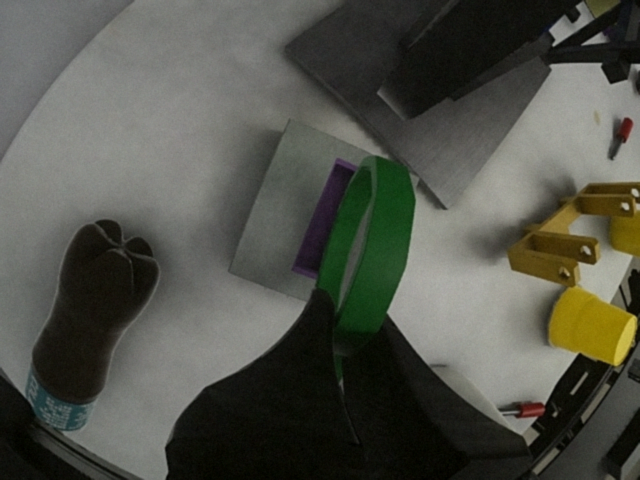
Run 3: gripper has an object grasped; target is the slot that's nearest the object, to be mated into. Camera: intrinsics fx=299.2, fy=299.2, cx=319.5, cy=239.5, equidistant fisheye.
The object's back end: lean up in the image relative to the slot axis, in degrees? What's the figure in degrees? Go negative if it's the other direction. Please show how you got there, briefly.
Leading end at (342, 233)
50 mm back along its center line: (358, 266)
If it were straight, that would be at (372, 246)
The difference has a component of 20.1 px down in the image
At about 2.99 px/mm, that's 20.1 / 2.99 = 6.7 mm
Its back end leans asin(6.7 / 50) = 8° that way, so its leading end points up in the image
So: -8
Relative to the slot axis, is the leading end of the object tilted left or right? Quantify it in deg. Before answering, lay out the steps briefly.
Leading end at (342, 233)
50 mm back along its center line: (358, 266)
If it were straight, that would be at (372, 246)
The difference has a component of 12.8 px left
At about 2.9 px/mm, that's 12.8 / 2.9 = 4.4 mm
Its back end leans asin(4.4 / 50) = 5° that way, so its leading end points right
So: 5 deg right
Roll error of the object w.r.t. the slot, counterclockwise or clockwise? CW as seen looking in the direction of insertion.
Counterclockwise
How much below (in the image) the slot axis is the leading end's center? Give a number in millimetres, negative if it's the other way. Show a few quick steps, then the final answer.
Leading end at (342, 233), slot at (330, 220)
Gap along the axis ≈ 14.8 mm
Pushed straight in, it lands at (336, 231)
Its miss has a component of 11.3 px down in the image
Scale that way ≈ 1.85 px/mm
Offset = 11.3 / 1.85 = 6.1 mm
So: 6.1
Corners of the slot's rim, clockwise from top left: (336, 163), (365, 175), (324, 277), (294, 265)
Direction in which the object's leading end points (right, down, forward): [-0.04, -0.24, 0.97]
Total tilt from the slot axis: 9 deg
